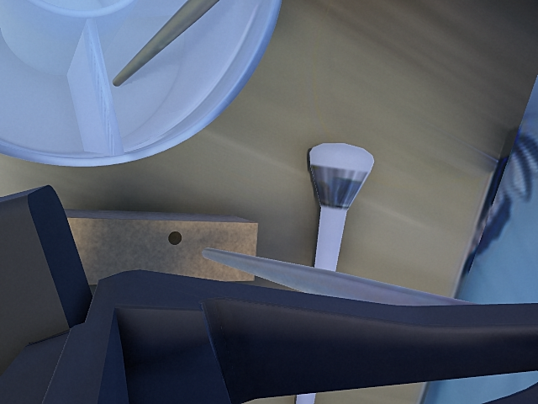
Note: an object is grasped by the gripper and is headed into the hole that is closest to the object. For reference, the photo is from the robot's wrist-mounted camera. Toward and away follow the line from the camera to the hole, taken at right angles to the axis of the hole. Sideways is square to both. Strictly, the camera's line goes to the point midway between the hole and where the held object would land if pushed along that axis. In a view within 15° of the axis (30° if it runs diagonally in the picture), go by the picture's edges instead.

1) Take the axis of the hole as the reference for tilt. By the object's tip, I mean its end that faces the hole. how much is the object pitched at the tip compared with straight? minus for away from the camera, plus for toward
+5.6°
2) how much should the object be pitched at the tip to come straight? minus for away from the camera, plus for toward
-5.6°
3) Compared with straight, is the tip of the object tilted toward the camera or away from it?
The tip is tilted 5.6° toward the camera.
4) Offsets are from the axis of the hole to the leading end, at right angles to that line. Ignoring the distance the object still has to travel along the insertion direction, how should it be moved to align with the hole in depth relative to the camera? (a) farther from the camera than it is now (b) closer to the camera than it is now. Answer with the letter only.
b
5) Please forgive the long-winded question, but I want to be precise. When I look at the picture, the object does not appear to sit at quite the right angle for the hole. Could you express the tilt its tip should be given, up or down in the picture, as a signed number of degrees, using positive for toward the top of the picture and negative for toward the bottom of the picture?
+5.9°
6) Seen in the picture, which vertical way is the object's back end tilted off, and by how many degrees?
Up, 5.9°
